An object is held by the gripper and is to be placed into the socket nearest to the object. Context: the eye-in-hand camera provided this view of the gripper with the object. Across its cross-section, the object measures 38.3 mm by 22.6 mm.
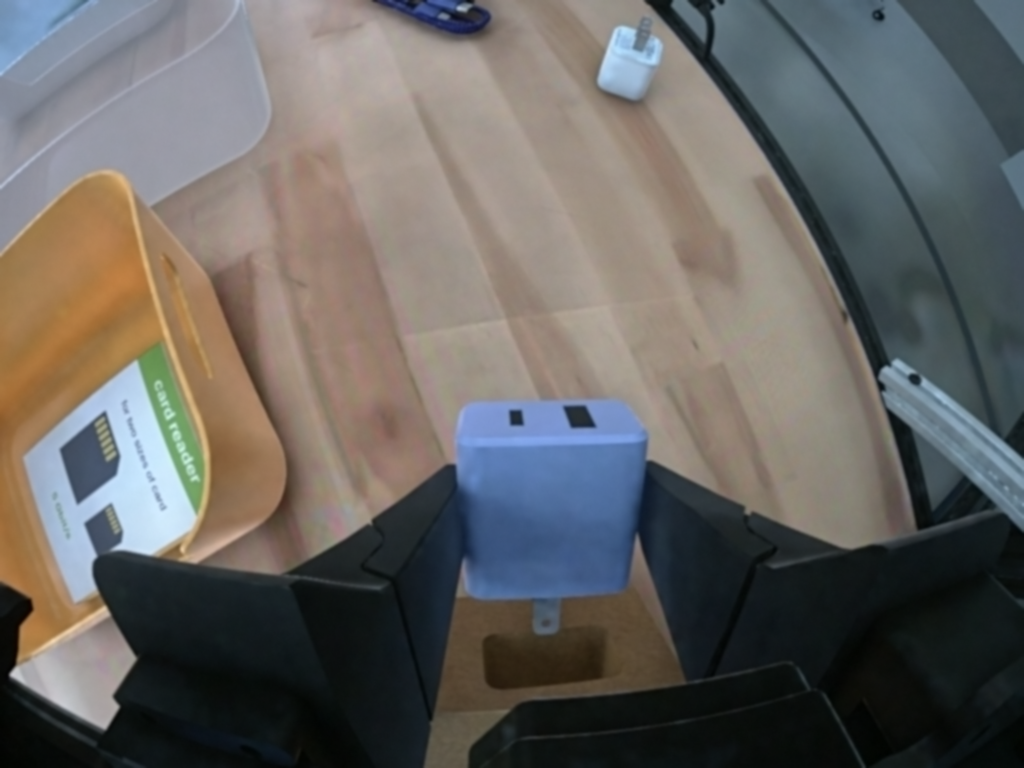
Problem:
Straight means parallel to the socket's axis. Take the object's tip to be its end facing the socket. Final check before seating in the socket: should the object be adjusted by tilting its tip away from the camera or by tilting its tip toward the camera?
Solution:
It should be adjusted by tilting its tip 6° toward the camera.

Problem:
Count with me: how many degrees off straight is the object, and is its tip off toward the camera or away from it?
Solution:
6 degrees, away from the camera.

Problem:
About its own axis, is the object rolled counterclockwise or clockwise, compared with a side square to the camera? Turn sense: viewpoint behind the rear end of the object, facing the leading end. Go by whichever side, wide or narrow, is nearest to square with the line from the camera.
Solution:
counterclockwise

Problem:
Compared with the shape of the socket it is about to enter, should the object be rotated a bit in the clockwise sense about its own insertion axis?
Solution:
No

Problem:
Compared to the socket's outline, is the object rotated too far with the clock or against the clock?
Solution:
with

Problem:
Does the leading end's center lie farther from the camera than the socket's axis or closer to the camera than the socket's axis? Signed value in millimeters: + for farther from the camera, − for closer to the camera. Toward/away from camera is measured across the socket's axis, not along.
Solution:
-5.7

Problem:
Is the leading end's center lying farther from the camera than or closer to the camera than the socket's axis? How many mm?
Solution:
closer, 5.7 mm
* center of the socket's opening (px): (550, 655)
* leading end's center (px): (543, 615)
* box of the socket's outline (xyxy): [480, 623, 628, 690]
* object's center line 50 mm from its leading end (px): (549, 444)
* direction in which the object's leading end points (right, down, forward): [0.01, 0.95, 0.30]
